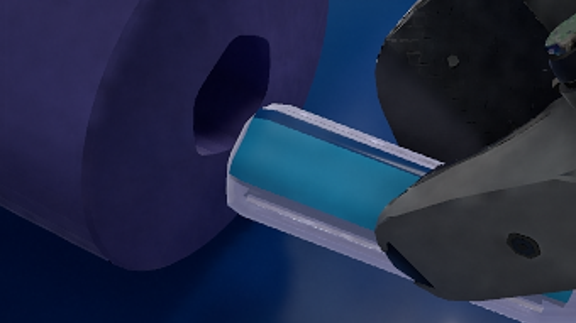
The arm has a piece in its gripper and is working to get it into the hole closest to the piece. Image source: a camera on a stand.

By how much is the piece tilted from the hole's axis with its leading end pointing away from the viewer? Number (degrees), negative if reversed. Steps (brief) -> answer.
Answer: If it were straight, the piece would be seen about 66° from end-on
It's seen about 74° from end-on
Its tail end leans 74 - 66 = 8° away from the viewer, so its leading end points toward the viewer
Answer: -8
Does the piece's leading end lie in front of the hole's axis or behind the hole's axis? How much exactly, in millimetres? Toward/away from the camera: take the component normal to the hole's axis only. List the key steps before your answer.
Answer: Leading end at (242, 150), hole at (234, 95)
Gap along the axis ≈ 3.7 mm
Pushed straight in, it lands at (225, 142)
Its miss has a component of 12.9 px away from the viewer
Scale that way ≈ 2.41 px/mm
Offset = 12.9 / 2.41 = 5.4 mm
Answer: behind, 5.4 mm
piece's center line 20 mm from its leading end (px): (341, 187)
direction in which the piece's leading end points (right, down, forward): [-0.94, -0.35, 0.01]
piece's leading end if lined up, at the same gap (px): (252, 103)
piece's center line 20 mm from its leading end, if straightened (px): (335, 193)
